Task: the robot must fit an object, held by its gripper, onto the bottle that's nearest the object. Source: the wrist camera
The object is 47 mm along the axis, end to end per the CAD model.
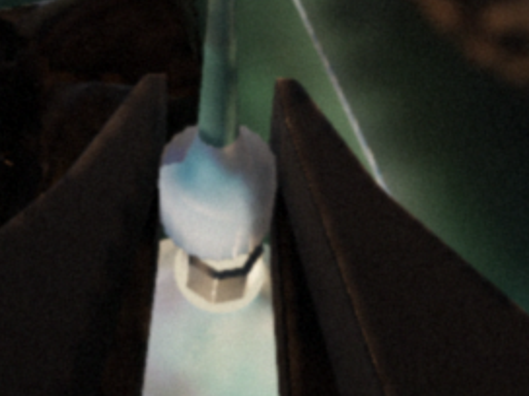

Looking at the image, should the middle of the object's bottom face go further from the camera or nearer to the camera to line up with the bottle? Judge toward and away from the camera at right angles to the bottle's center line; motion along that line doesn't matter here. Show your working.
Lower end at (216, 208), bottle at (223, 241)
Gap along the axis ≈ 12.3 mm
Pushed straight on, it lands at (210, 251)
Its miss has a component of 11.8 px nearer to the camera
Scale that way ≈ 6.12 px/mm
Offset = 11.8 / 6.12 = 1.9 mm
Answer: Further
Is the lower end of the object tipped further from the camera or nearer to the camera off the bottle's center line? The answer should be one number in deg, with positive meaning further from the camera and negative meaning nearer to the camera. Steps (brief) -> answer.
Lower end at (216, 208)
30 mm back along its center line: (219, 70)
If it were straight, that would be at (235, 69)
The difference has a component of 3.4 px nearer to the camera
At about 6.64 px/mm, that's 3.4 / 6.64 = 0.5 mm
Its top leans asin(0.5 / 30) = 1° that way, so its lower end points further from the camera
Answer: +1
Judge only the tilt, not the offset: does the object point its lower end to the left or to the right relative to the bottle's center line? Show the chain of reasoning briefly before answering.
Lower end at (216, 208)
30 mm back along its center line: (219, 70)
If it were straight, that would be at (235, 69)
The difference has a component of 15.5 px to the left
At about 8.66 px/mm, that's 15.5 / 8.66 = 1.8 mm
Its top leans asin(1.8 / 30) = 3° that way, so its lower end points to the right
Answer: Right
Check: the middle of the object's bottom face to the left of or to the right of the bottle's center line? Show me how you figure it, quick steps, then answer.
Lower end at (216, 208), bottle at (223, 241)
Gap along the axis ≈ 12.3 mm
Pushed straight on, it lands at (210, 251)
Its miss has a component of 11.2 px to the left
Scale that way ≈ 6.62 px/mm
Offset = 11.2 / 6.62 = 1.7 mm
Answer: Left
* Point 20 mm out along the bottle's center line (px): (235, 167)
